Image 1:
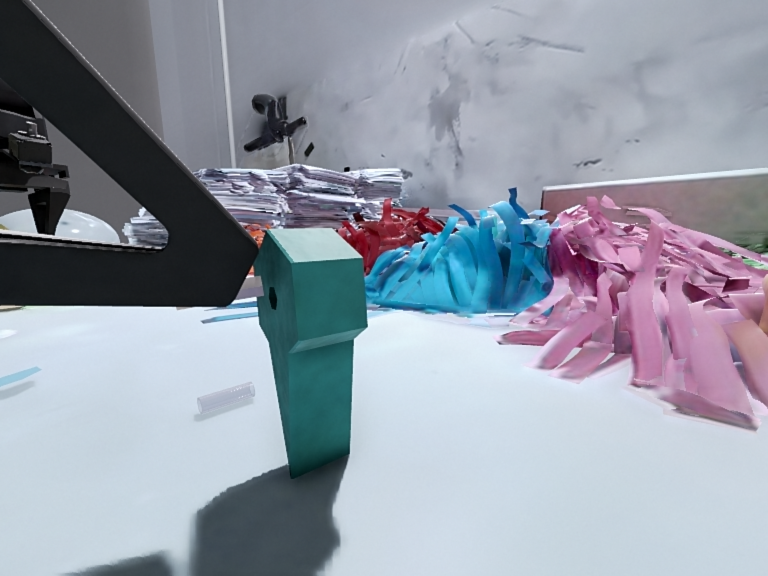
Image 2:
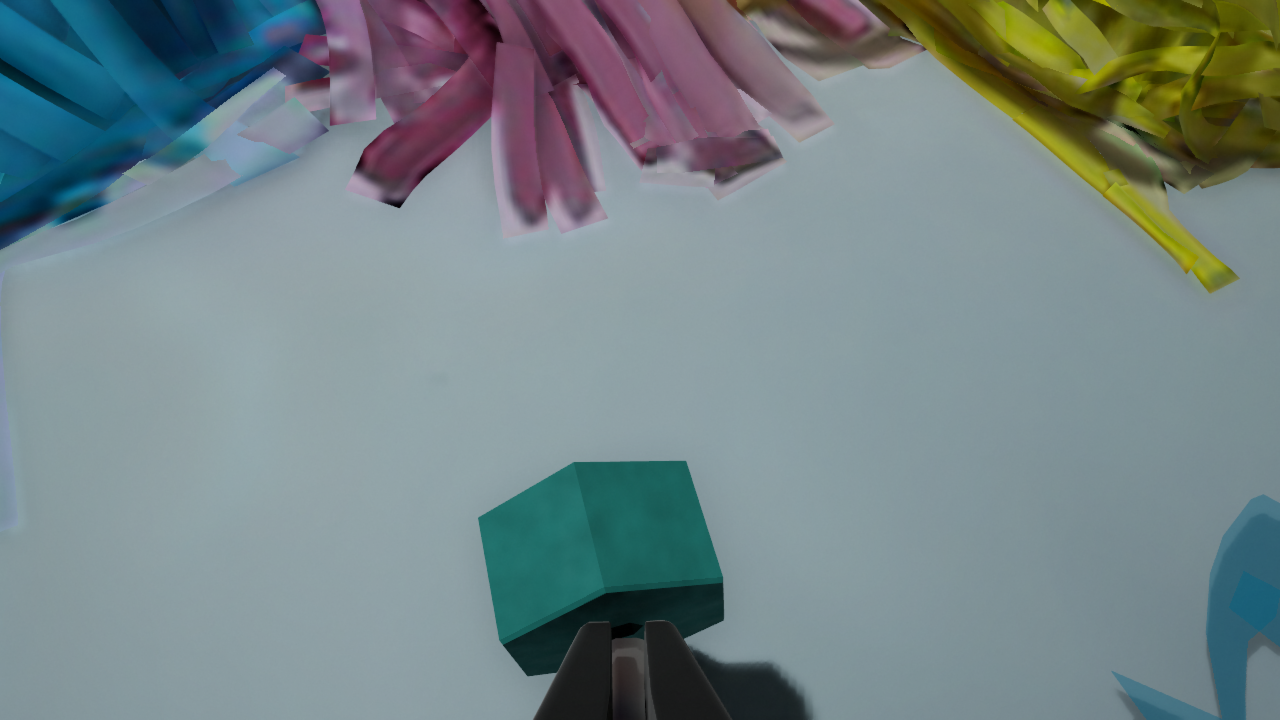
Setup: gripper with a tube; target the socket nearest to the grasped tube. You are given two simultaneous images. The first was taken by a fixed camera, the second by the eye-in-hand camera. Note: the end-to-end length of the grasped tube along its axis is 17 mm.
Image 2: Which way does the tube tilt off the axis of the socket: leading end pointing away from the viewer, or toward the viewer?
Toward
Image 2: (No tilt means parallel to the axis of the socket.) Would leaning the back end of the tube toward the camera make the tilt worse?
No
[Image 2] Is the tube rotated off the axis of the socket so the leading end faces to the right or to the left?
Right
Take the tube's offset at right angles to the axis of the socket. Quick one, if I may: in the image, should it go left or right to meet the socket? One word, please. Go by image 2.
left
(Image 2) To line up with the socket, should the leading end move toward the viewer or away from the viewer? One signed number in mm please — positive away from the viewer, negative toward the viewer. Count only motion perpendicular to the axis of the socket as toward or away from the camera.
3
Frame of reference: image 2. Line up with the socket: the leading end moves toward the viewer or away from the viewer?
Away
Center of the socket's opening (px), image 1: (272, 298)
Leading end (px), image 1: (262, 285)
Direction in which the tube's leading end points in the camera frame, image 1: [0.92, -0.17, 0.36]
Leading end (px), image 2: (628, 641)
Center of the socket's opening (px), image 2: (620, 631)
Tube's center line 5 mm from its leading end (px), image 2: (628, 685)
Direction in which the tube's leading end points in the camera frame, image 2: [-0.01, -0.88, 0.47]
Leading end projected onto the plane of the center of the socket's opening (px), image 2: (623, 622)
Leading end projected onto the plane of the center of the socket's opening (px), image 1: (272, 284)
